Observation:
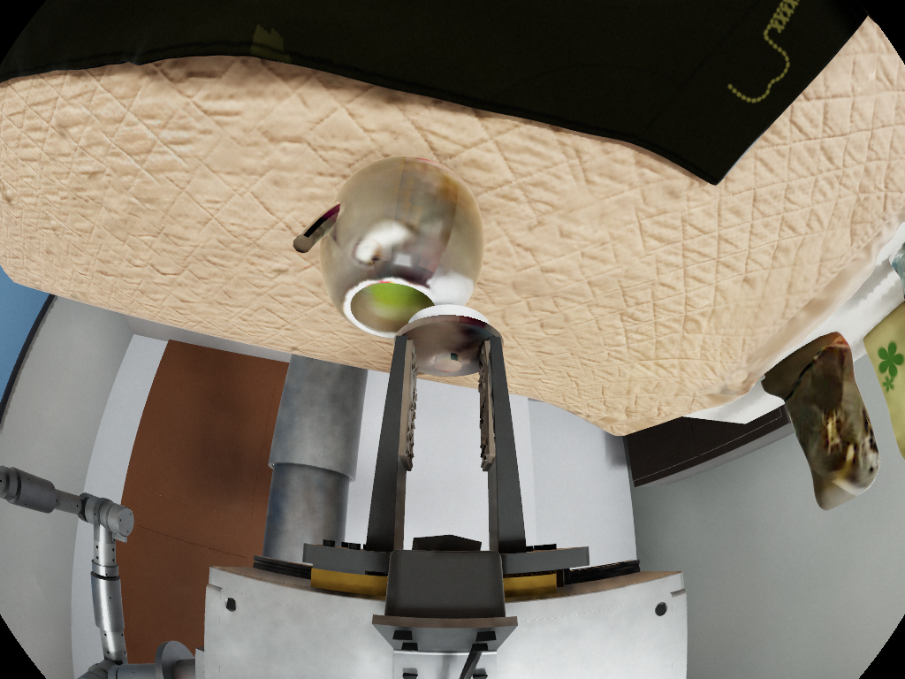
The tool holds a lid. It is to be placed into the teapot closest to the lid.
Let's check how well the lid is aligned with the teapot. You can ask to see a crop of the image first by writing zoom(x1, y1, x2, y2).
zoom(240, 110, 610, 480)
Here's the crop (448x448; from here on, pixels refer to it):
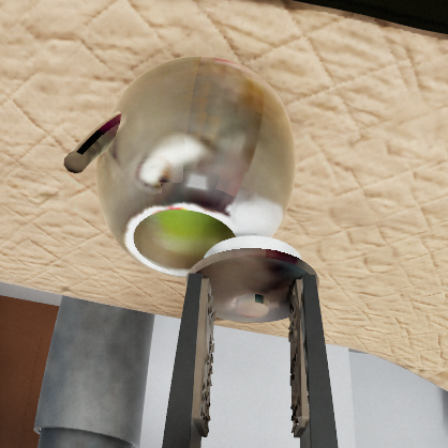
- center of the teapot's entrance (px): [185, 244]
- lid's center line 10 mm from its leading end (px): [252, 290]
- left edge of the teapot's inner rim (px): [133, 240]
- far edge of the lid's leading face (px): [247, 291]
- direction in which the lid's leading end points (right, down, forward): [0.01, -0.85, 0.53]
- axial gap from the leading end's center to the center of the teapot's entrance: 11.1 mm
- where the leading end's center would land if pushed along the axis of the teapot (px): [253, 241]
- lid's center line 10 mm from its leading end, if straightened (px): [252, 290]

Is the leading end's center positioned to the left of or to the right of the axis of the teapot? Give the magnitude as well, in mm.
right, 25.1 mm

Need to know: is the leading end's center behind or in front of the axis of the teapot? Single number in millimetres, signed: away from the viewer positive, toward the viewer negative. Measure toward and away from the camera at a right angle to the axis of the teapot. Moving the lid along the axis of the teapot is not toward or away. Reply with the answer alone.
-4.9
